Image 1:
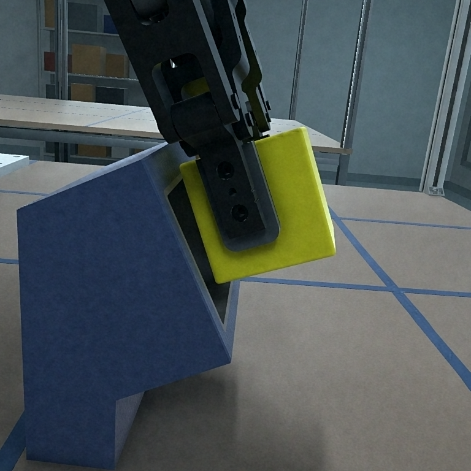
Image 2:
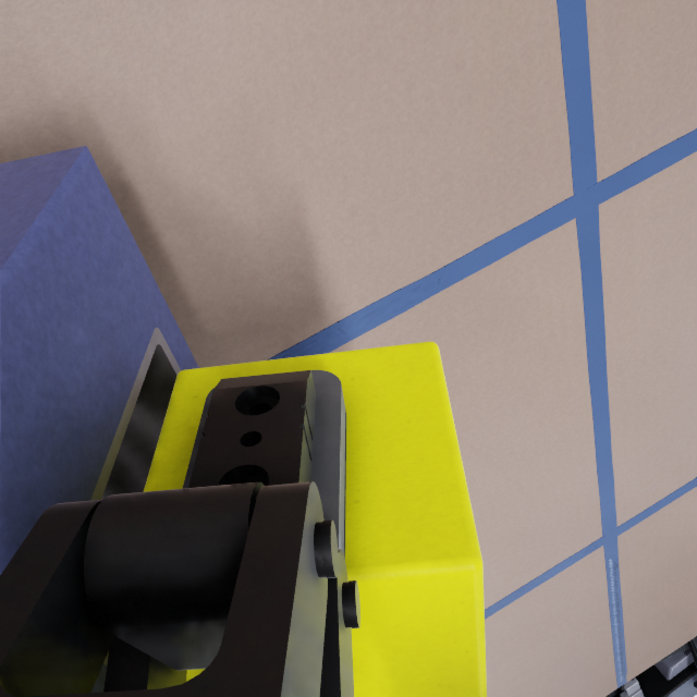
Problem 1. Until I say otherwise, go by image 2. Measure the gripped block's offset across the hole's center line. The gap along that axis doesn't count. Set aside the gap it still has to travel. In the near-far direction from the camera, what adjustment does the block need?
Move it farther from the camera.
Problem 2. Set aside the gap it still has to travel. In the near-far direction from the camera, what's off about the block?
It's too near the camera.
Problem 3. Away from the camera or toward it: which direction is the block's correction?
Away from the camera.
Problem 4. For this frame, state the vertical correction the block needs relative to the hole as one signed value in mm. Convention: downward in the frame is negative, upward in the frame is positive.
+4 mm
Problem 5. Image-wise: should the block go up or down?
Up
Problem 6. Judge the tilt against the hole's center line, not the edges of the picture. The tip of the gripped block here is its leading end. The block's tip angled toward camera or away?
toward
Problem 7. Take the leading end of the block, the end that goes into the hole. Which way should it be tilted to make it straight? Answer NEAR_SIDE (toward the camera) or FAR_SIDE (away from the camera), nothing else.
FAR_SIDE
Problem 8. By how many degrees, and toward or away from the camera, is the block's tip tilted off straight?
7 degrees, toward the camera.
